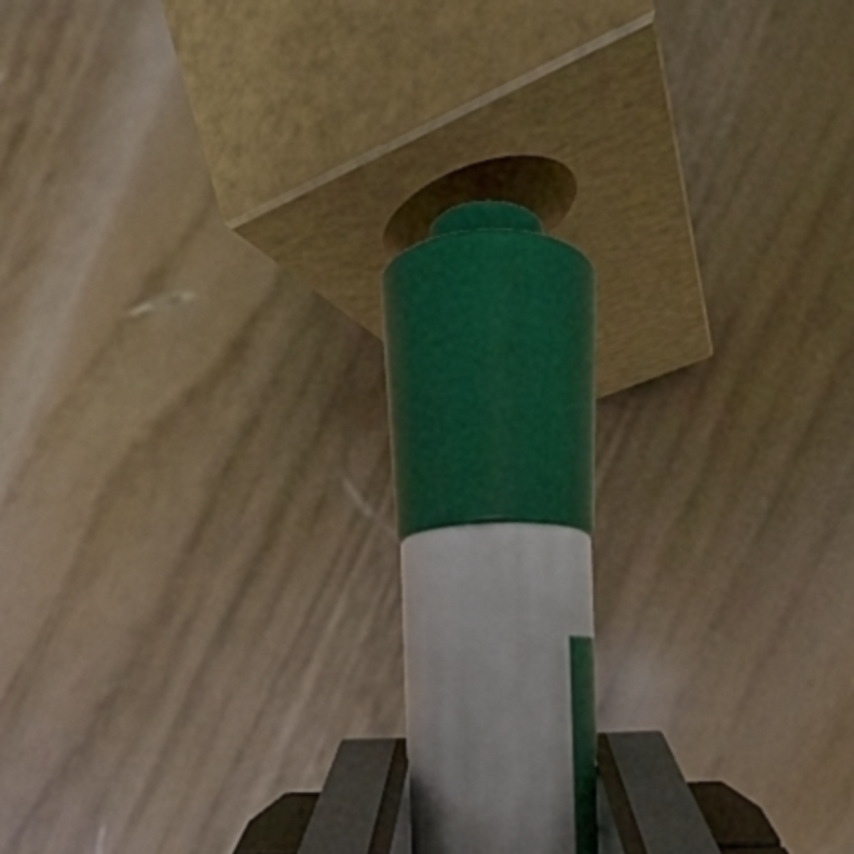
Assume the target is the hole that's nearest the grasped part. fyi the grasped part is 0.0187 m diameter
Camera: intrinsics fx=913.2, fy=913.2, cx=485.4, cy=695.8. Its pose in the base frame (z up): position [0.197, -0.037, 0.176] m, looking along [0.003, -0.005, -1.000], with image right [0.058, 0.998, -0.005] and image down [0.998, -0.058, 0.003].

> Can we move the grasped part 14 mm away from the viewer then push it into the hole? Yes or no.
No. Swing the grasped part's back end 14° to the right, pivoting on its leading end. Then make that move, and slide it straight in.
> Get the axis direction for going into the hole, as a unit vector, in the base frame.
[-0.98, -0.22, 0.00]
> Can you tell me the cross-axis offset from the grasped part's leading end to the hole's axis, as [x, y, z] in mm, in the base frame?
[-0.3, 1.5, -14.4]
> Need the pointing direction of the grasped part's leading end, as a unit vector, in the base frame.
[-1.00, 0.03, 0.00]
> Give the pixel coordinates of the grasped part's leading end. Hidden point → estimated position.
(486, 229)
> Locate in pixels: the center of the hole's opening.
(479, 220)
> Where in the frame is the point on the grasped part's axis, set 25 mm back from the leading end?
(494, 515)
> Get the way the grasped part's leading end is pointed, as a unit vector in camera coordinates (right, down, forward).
[-0.03, -1.00, 0.00]
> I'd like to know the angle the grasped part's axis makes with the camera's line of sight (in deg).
63
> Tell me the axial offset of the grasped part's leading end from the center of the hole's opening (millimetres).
8
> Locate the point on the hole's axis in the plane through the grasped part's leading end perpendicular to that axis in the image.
(501, 296)
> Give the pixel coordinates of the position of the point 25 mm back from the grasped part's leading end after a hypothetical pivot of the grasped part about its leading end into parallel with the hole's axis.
(564, 504)
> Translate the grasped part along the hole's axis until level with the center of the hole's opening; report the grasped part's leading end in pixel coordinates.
(460, 140)
